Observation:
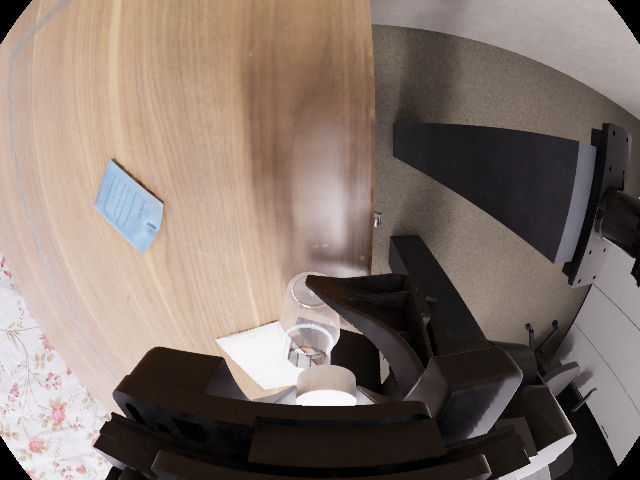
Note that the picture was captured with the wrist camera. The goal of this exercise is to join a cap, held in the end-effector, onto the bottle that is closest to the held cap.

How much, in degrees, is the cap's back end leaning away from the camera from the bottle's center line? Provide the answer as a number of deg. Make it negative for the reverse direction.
2
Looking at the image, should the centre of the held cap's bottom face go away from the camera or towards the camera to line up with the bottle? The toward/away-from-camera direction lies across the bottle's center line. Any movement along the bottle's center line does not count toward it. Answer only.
towards
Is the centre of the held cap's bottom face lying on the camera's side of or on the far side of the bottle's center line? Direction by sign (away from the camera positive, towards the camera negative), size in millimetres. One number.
4.1
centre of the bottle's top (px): [306, 358]
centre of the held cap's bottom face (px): [326, 380]
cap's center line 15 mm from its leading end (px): [326, 400]
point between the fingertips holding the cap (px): [324, 391]
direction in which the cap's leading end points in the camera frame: [0.02, -0.45, 0.89]
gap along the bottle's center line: 14.4 mm
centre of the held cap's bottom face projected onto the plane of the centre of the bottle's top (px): [326, 363]
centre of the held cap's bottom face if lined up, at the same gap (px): [304, 375]
